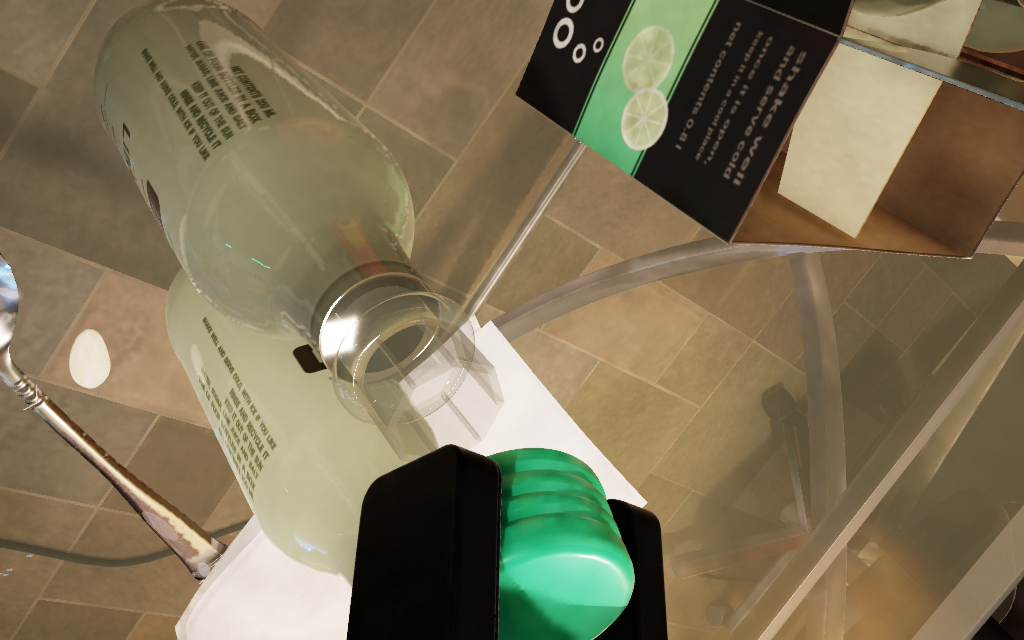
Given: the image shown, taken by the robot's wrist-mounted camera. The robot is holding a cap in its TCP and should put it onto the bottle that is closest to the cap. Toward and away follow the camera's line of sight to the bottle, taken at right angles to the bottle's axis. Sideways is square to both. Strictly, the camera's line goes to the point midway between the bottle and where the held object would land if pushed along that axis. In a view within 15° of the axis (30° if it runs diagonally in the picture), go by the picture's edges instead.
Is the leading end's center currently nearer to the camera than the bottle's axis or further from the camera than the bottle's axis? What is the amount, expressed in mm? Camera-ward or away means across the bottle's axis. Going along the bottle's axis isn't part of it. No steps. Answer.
1.0 mm nearer
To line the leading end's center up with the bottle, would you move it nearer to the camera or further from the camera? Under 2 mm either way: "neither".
neither
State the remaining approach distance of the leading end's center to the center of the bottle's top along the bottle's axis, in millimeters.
22.8 mm
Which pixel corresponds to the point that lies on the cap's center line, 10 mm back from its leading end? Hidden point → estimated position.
(528, 567)
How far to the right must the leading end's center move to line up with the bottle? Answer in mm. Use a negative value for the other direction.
1.4
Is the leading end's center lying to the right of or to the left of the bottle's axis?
Left
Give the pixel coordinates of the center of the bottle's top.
(447, 414)
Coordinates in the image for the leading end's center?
(510, 509)
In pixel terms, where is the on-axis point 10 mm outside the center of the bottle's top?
(477, 452)
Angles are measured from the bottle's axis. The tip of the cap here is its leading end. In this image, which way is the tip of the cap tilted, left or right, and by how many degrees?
Right, 16 degrees
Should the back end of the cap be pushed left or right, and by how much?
Right, 16°
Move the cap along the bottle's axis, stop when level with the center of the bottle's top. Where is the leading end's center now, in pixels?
(438, 416)
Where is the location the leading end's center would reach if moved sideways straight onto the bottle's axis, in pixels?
(521, 506)
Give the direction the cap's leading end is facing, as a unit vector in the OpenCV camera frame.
[-0.23, -0.62, 0.75]
